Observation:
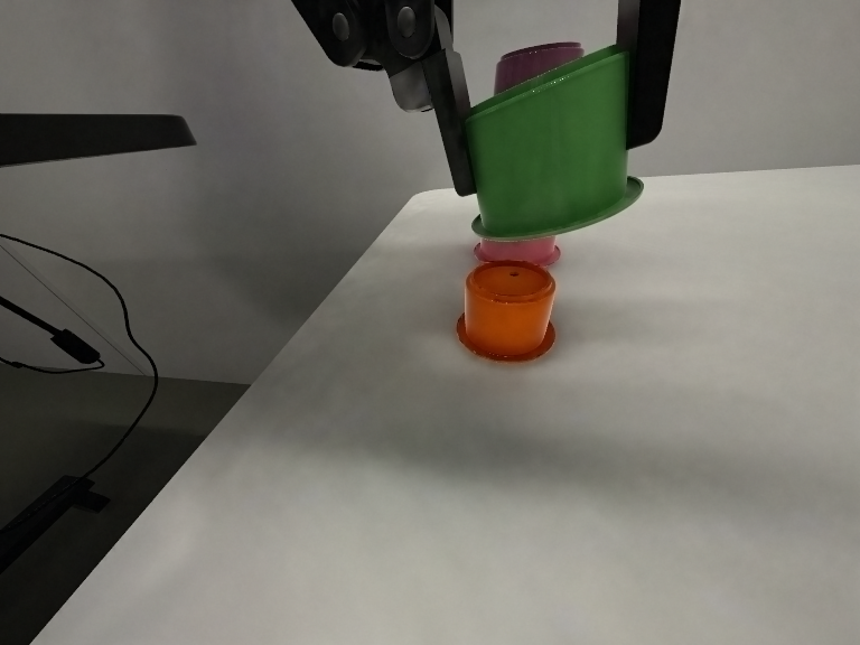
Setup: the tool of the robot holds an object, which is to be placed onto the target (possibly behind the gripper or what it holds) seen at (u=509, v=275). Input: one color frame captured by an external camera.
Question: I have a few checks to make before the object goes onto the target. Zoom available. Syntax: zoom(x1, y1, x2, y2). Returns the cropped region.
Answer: zoom(320, 10, 750, 440)
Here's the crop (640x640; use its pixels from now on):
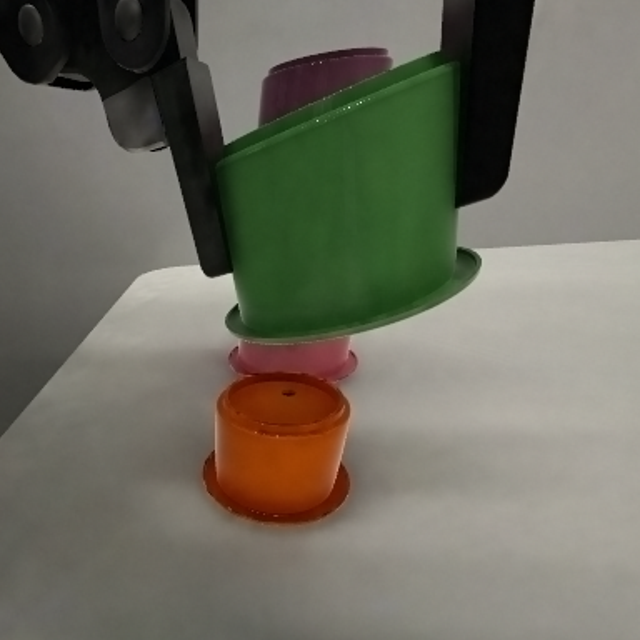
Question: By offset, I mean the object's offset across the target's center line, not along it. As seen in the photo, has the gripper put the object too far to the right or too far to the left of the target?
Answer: It has put it too far to the right.
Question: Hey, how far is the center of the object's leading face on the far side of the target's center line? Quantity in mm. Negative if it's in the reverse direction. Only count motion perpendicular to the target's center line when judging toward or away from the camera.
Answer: -6.5
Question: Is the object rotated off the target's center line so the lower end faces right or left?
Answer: right
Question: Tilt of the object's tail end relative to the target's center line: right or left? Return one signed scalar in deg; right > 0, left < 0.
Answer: -14
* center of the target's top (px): (282, 395)
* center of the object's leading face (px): (336, 297)
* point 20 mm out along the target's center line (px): (289, 331)
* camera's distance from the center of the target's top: 13.0 cm
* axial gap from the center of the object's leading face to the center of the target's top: 31.2 mm
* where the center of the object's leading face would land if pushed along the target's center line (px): (316, 408)
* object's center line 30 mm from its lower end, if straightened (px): (365, 138)
